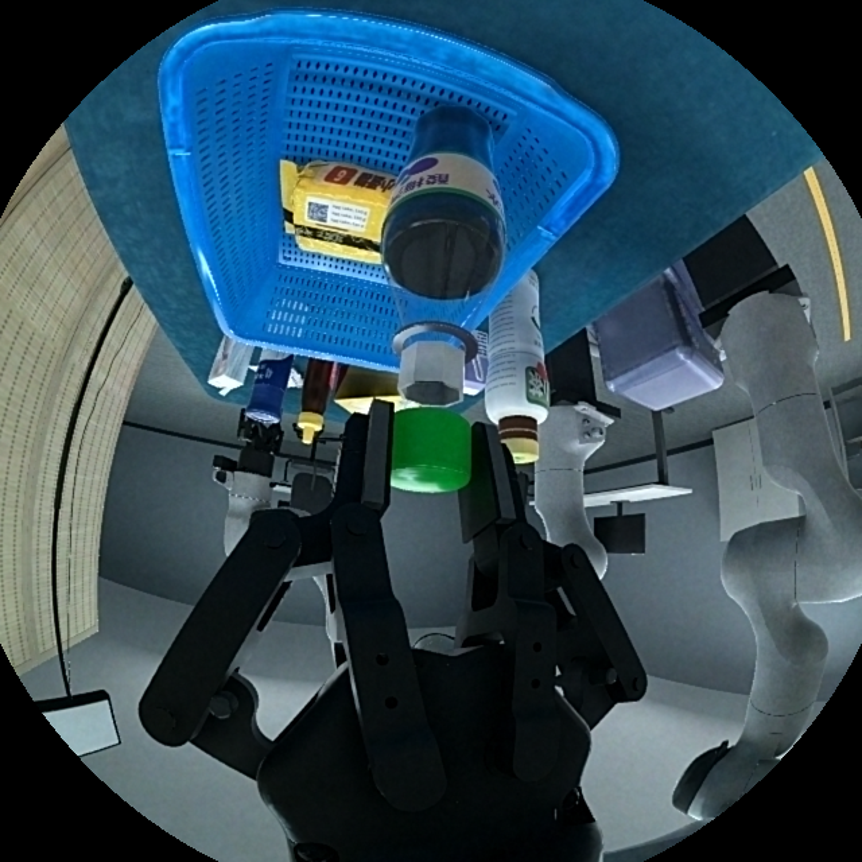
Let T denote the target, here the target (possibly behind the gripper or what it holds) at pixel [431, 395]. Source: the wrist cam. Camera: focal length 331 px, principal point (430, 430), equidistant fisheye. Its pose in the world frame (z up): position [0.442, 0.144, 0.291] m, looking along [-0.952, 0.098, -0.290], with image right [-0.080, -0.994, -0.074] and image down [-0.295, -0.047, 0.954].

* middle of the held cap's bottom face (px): (427, 428)
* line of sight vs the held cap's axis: 64°
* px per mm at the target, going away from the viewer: 1.1
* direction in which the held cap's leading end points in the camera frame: [0.05, -0.90, 0.43]
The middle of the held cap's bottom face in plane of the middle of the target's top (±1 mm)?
no
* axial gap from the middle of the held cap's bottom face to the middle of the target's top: 14 mm
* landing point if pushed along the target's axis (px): (430, 393)
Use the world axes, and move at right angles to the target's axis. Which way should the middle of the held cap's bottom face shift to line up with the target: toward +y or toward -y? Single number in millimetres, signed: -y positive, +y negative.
0
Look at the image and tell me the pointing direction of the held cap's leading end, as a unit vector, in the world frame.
[-0.15, 0.03, -0.99]
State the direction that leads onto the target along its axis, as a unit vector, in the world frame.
[0.00, 0.00, -1.00]
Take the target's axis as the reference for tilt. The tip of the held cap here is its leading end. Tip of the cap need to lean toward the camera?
Yes
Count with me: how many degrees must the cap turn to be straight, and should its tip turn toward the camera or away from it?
9 degrees, toward the camera.
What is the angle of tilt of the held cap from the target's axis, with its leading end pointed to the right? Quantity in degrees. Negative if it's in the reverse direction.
-1
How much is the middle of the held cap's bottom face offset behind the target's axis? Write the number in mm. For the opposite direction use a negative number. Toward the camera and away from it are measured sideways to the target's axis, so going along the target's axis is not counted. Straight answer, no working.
-2
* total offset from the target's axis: 2 mm
